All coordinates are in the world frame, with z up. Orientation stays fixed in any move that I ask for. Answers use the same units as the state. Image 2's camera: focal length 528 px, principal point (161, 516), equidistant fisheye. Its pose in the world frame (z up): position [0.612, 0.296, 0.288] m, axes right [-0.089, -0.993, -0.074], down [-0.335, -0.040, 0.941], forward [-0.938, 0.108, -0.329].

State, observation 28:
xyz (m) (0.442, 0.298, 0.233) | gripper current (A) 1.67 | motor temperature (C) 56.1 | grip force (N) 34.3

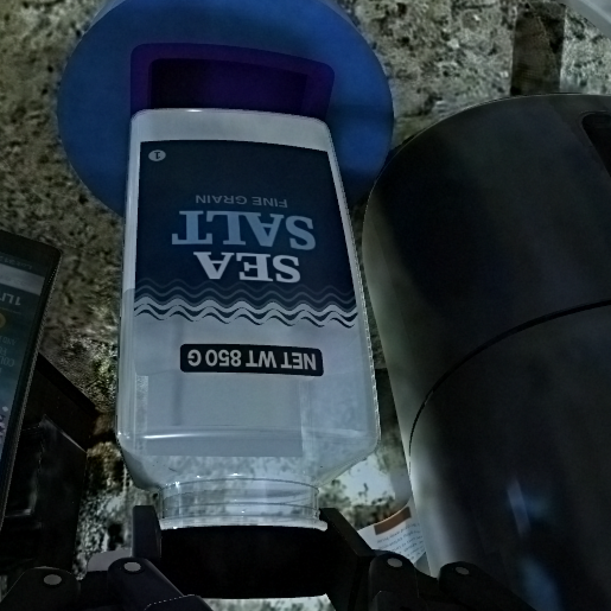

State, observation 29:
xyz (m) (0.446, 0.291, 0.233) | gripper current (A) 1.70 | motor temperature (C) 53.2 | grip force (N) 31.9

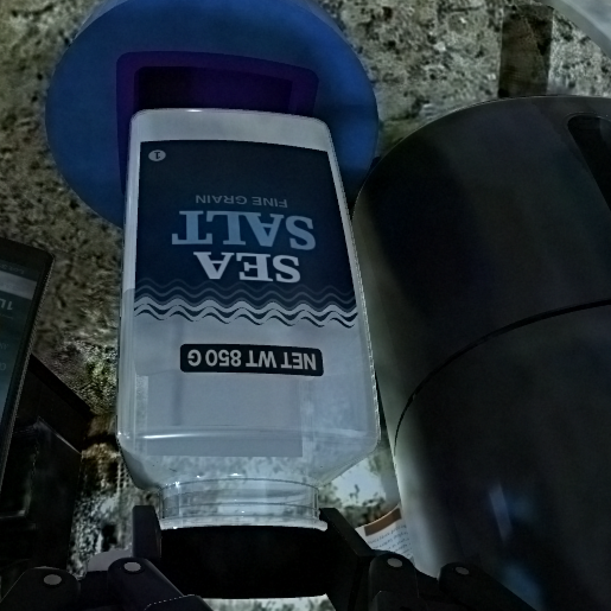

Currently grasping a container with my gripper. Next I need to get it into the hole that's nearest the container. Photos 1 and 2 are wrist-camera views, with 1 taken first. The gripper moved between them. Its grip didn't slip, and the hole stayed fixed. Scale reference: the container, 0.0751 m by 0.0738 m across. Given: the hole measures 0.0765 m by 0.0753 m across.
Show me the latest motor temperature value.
53.2 C

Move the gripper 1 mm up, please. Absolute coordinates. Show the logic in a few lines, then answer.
Now at (0.446, 0.291, 0.233)
Move by (0.000, 0.000, 0.001)
x: 0.446 + 0.000 = 0.446
y: 0.291 + 0.000 = 0.291
z: 0.233 + 0.001 = 0.234
So: (0.446, 0.291, 0.234)

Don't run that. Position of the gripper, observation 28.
(0.442, 0.298, 0.233)
